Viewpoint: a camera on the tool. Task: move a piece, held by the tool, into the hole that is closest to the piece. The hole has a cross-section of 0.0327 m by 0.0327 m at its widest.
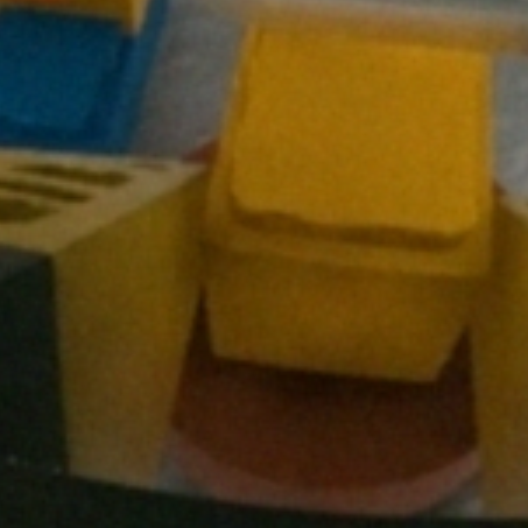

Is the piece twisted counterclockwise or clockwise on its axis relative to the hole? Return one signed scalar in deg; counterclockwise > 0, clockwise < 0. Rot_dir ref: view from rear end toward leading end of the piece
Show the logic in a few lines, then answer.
Across its leading end, its midline runs from x=231, y=260 to x=439, y=286
Matched to the hole, that would run from x=230, y=265 to x=439, y=281
So it's rolled about 3° clockwise
Answer: -3
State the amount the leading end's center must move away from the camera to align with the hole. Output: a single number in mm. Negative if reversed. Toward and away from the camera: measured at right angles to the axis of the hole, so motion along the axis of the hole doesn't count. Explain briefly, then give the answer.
Leading end at x=335, y=275, hole at x=335, y=278
Gap along the axis ≈ 4.2 mm
Pushed straight in, it lands at x=333, y=288
Its miss has a component of 10.6 px towards the camera
Scale that way ≈ 5.37 px/mm
Offset = 10.6 / 5.37 = 2.0 mm
Answer: 2.0
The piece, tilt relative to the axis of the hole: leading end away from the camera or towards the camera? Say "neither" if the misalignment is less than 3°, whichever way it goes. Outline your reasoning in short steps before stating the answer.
If it were straight, the piece would be seen about 31° from end-on
It's seen about 24° from end-on
Its rear end leans 31 - 24 = 7° towards the camera, so its leading end points away from the camera
Answer: away
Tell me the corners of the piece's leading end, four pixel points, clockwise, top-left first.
x=248, y=174, x=443, y=198, x=434, y=382, x=213, y=355
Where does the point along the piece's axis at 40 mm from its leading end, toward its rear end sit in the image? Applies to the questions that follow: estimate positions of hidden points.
x=359, y=135
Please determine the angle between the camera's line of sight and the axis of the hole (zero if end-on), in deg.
31°
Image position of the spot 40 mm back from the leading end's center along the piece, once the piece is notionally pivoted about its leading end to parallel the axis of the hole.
x=358, y=102
